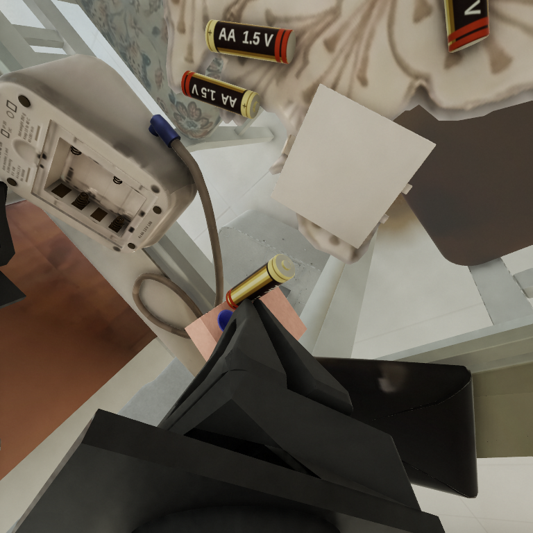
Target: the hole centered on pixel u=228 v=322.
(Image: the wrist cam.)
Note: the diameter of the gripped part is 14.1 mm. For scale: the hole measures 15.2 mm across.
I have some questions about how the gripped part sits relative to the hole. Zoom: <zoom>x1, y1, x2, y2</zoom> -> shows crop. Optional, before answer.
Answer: <zoom>170, 240, 300, 370</zoom>
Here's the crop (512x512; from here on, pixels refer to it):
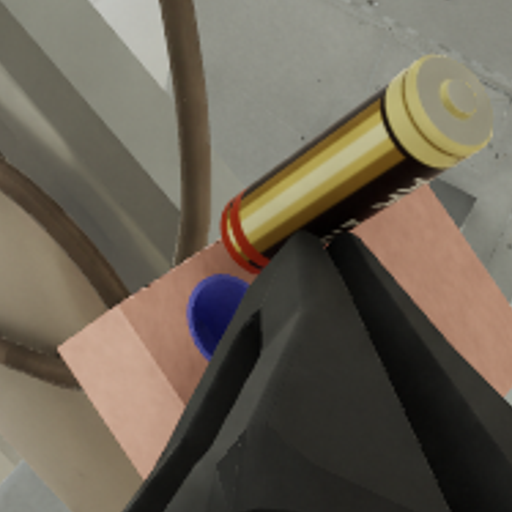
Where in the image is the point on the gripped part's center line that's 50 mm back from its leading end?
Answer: [462, 96]
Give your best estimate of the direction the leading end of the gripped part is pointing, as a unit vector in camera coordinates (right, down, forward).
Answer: [-0.60, 0.44, 0.66]
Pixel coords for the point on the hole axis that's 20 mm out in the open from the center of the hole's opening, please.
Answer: [306, 277]
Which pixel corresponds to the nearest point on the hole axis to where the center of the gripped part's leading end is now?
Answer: [280, 293]
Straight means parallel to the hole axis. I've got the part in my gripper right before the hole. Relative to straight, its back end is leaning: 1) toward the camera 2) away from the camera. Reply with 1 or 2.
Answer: 1
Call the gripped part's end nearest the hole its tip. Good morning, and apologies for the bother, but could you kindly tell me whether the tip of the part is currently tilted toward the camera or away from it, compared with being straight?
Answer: Away
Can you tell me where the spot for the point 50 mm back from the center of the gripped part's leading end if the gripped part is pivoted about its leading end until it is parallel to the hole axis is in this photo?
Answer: [477, 83]
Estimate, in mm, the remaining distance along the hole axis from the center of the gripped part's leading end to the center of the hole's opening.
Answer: 13.2 mm
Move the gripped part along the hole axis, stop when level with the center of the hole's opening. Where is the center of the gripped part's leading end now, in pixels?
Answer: [209, 268]
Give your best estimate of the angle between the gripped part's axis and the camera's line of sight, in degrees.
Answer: 39°
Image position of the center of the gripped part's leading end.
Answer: [256, 236]
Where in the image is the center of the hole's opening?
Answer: [231, 323]
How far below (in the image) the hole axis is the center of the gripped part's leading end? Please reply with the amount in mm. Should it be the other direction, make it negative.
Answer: -9.6
